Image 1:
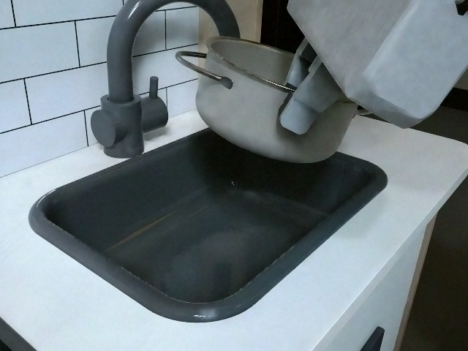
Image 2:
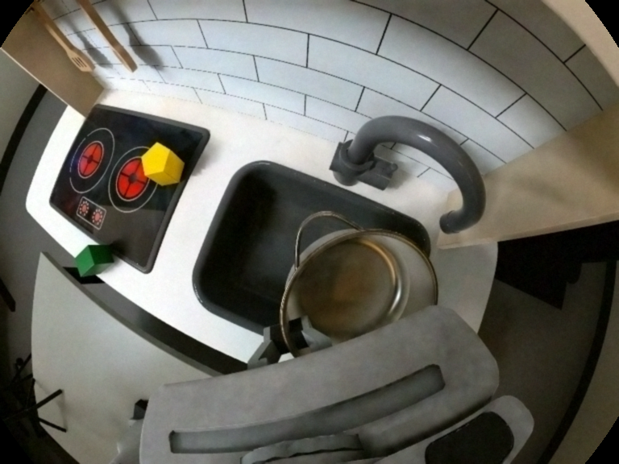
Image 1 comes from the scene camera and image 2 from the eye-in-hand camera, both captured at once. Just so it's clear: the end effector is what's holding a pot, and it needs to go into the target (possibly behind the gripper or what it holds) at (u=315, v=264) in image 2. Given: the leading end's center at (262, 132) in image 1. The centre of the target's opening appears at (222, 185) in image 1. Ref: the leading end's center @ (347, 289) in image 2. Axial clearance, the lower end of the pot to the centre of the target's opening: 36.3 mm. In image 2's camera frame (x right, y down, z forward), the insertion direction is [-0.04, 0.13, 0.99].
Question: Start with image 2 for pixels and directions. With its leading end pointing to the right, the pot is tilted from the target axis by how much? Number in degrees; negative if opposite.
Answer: -5.2
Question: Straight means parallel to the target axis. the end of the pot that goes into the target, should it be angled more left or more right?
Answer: right
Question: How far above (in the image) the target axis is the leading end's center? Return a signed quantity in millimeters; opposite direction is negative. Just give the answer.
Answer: -22.7
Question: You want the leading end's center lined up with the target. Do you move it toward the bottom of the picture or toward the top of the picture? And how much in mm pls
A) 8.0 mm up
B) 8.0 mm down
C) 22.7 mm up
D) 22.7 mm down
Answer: C
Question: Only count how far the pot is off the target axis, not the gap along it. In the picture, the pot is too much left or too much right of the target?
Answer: Too much right
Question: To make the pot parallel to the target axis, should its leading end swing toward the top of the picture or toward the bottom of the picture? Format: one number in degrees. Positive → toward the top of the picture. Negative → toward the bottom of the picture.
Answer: -14.4
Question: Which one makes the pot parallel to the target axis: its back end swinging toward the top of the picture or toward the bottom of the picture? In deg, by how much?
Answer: 14.4° up
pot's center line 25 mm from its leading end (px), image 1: (274, 102)
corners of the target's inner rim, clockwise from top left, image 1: (22, 203), (230, 119), (386, 169), (203, 321)
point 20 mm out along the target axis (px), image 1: (222, 161)
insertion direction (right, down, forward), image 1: [-0.04, 0.89, 0.46]
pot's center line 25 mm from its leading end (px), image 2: (355, 300)
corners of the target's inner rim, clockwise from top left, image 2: (248, 157), (431, 230), (381, 367), (190, 295)
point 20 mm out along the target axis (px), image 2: (316, 264)
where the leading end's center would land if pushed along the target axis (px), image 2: (340, 286)
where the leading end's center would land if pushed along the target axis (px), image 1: (259, 175)
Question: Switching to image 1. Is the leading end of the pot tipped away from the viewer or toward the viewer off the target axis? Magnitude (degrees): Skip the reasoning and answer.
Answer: 1.3° toward
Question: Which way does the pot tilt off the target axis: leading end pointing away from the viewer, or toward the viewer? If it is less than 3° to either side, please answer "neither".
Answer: neither
